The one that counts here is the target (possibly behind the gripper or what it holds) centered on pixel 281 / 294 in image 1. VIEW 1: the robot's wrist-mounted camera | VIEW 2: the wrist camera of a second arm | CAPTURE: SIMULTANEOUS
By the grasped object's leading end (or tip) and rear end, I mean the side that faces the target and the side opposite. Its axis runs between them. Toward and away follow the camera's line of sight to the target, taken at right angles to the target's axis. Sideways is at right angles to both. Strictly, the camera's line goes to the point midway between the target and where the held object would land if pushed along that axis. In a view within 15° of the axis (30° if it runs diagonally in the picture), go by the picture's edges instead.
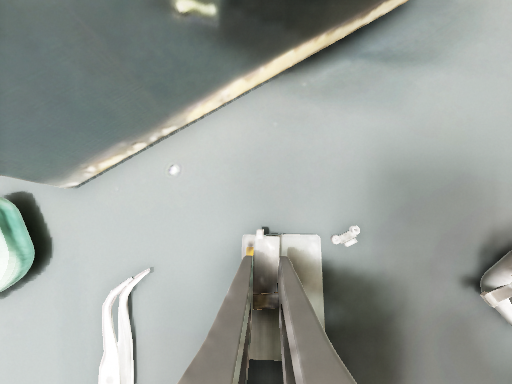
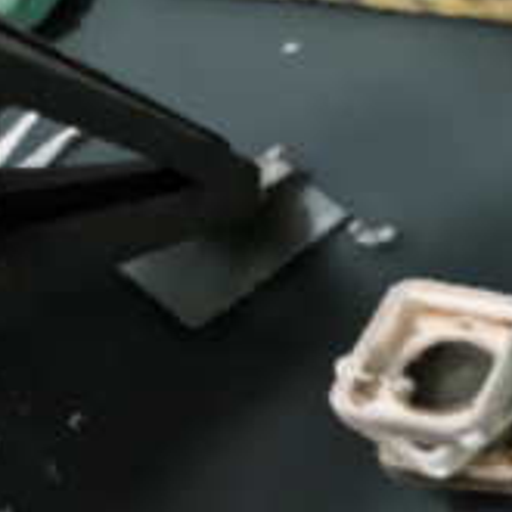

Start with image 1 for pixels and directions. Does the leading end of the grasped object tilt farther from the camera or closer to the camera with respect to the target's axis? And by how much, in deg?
0°
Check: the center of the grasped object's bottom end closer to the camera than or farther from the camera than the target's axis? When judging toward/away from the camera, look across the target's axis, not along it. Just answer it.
closer
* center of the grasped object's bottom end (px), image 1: (265, 269)
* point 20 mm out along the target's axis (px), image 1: (286, 319)
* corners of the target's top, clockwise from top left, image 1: (241, 233), (320, 234), (327, 364), (239, 359)
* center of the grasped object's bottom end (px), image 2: (245, 198)
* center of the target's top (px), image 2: (233, 239)
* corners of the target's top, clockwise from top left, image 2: (114, 265), (270, 154), (348, 213), (192, 330)
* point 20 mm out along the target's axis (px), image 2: (172, 178)
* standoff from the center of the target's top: 2 mm
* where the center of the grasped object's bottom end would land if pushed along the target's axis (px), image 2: (250, 203)
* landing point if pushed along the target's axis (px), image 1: (265, 268)
